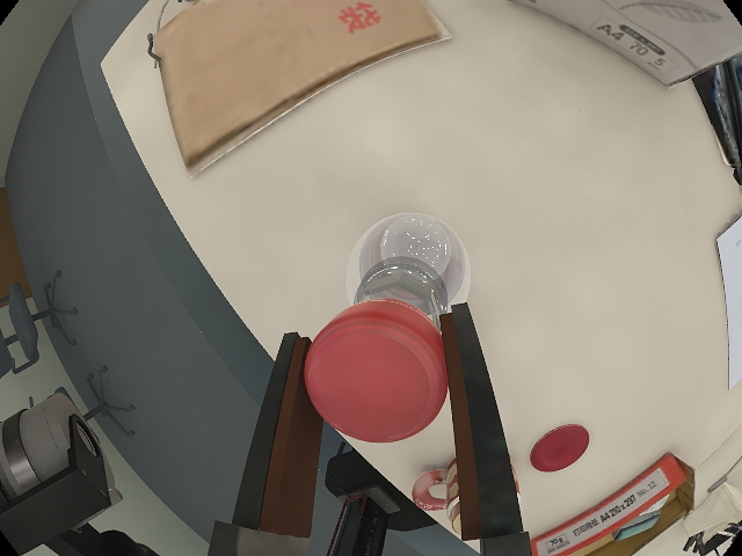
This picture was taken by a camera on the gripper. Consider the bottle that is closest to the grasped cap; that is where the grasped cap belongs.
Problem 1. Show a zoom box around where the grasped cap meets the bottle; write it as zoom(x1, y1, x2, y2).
zoom(300, 210, 510, 420)
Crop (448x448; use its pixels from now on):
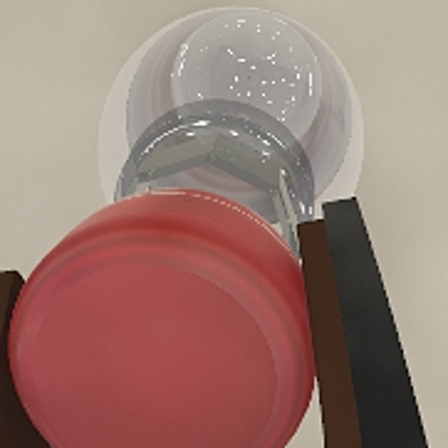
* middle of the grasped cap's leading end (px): (179, 314)
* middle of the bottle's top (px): (202, 249)
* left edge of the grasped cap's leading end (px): (57, 274)
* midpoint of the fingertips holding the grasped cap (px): (166, 285)
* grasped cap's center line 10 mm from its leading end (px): (165, 348)
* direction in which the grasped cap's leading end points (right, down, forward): [0.19, -0.12, 0.97]
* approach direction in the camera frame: [0.18, -0.21, 0.96]
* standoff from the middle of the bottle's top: 12.5 mm
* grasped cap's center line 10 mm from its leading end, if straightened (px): (166, 355)
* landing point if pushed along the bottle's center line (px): (191, 274)
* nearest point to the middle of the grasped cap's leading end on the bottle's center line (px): (191, 286)

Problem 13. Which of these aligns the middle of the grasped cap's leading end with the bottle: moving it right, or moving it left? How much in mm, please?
0.4 mm right

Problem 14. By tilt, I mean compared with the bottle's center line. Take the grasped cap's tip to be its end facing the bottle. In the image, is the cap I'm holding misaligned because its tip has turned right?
Yes

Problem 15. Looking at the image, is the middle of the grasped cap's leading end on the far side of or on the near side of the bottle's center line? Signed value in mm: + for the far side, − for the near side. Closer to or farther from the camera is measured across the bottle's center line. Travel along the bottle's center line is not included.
4.1

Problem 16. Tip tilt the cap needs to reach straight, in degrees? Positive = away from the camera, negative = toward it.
-5°

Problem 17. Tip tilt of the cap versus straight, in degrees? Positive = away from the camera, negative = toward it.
+5°
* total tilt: 5°
